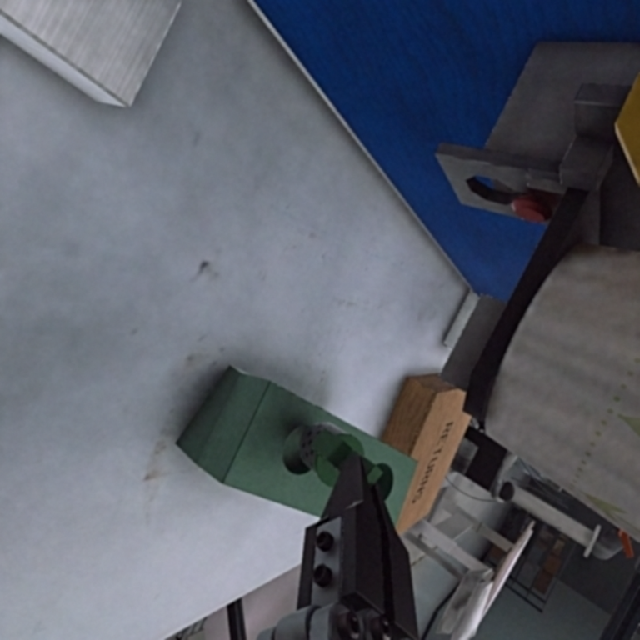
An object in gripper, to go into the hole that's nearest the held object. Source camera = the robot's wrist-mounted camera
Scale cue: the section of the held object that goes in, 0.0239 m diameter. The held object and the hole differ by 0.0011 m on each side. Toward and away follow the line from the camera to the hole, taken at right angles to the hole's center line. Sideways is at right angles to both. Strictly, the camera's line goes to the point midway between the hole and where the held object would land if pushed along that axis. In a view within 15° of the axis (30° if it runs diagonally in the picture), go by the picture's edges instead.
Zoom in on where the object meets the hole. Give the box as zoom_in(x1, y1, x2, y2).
zoom_in(200, 350, 470, 620)
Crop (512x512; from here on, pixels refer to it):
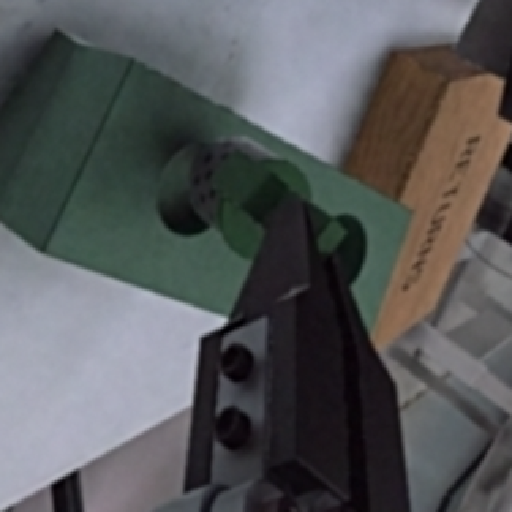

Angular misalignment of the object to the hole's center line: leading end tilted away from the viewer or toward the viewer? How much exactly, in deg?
10.6° away

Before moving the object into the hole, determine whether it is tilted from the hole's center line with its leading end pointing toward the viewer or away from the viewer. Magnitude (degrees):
10.6° away

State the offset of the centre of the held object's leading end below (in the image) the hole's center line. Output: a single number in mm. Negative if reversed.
-6

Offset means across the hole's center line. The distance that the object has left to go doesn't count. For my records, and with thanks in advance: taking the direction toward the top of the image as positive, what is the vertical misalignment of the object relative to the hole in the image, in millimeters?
+6 mm

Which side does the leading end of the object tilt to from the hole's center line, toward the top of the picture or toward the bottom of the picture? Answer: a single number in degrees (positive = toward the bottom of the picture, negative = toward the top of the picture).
-7.9

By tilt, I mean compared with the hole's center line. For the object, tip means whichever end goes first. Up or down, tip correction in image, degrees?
Down 7.9°

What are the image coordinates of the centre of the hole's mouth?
(196, 189)

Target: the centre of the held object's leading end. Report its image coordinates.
(222, 174)

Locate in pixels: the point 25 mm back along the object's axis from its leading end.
(263, 206)

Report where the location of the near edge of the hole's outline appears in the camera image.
(161, 175)

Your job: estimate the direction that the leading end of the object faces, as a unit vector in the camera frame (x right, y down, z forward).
[-0.41, -0.06, 0.91]

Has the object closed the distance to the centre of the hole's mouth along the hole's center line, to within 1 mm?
No

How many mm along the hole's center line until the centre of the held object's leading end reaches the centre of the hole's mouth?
10 mm

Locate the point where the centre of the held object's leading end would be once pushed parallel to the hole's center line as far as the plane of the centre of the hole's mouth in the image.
(201, 165)

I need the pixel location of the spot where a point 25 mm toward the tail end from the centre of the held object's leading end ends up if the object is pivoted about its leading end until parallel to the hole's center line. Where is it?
(282, 199)

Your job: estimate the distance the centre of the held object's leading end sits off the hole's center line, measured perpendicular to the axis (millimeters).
7

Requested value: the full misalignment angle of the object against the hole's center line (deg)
13.2
